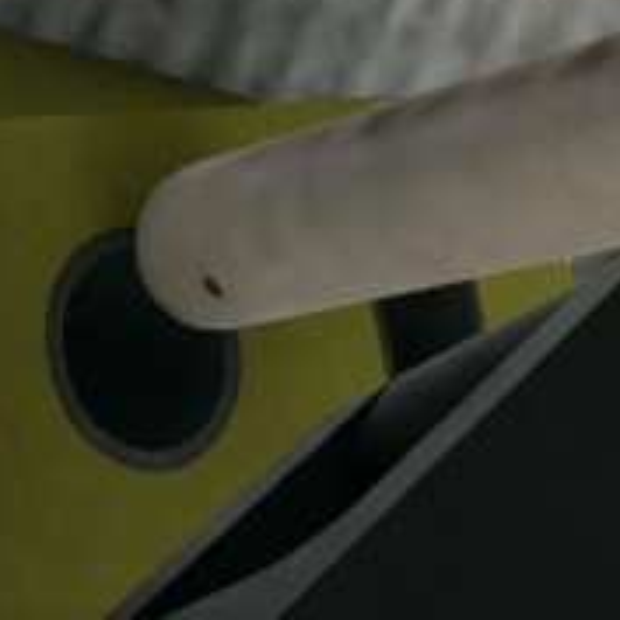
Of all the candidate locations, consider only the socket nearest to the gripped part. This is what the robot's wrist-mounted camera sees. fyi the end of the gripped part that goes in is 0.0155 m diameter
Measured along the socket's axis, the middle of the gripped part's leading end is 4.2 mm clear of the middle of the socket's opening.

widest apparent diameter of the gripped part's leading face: 162 px
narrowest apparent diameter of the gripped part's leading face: 147 px
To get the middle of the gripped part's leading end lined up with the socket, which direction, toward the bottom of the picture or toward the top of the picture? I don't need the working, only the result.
down
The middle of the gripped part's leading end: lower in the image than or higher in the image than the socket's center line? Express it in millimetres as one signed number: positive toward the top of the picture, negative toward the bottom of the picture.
7
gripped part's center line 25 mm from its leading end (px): (341, 212)
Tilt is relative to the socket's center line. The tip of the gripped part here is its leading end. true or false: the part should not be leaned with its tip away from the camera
true
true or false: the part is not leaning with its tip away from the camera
false
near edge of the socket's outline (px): (67, 376)
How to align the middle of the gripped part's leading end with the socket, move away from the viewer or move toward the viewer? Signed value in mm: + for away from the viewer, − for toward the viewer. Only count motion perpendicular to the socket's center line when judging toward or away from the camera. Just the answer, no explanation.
-6
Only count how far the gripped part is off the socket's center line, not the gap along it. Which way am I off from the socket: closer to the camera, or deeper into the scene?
Deeper into the scene.
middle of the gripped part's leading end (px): (204, 248)
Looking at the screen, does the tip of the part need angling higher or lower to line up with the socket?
Lower
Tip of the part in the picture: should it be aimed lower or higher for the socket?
lower
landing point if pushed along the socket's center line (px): (173, 259)
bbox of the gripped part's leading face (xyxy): [129, 168, 277, 329]
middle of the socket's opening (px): (146, 348)
